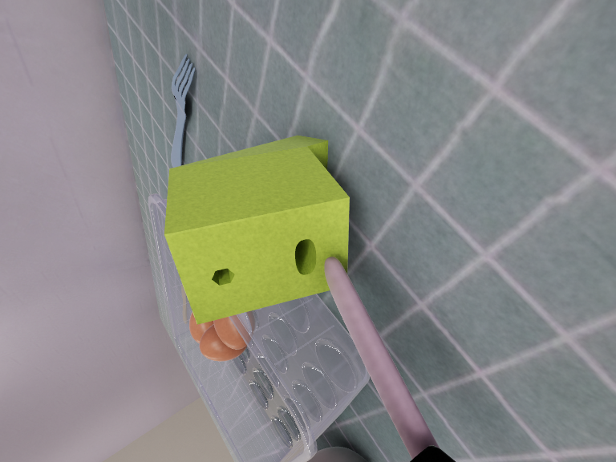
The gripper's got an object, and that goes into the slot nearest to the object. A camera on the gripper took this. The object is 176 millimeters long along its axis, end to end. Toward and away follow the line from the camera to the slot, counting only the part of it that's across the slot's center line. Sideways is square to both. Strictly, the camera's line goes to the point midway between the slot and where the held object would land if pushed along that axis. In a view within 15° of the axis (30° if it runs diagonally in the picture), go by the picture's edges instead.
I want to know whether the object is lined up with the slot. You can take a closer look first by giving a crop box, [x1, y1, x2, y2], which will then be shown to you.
[240, 210, 450, 420]
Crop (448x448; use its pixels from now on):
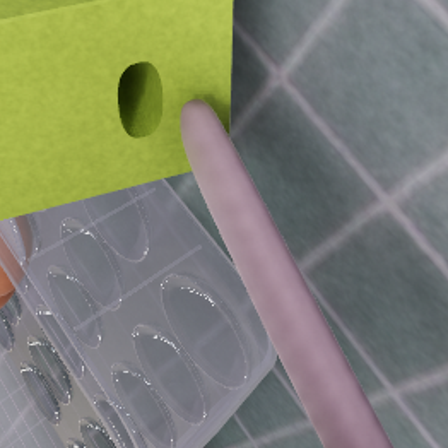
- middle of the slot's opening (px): (140, 101)
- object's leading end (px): (189, 110)
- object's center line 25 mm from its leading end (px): (239, 210)
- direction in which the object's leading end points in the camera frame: [-0.29, -0.60, 0.75]
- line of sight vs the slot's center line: 42 degrees
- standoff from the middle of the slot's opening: 2 mm
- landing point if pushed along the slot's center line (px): (185, 104)
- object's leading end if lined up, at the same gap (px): (143, 107)
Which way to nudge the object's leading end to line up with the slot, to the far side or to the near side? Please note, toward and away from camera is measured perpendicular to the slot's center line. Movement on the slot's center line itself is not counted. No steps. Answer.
near side
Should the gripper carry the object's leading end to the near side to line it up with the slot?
yes
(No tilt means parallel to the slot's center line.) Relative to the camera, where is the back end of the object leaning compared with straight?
Away from the camera
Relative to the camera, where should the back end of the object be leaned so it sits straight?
Toward the camera
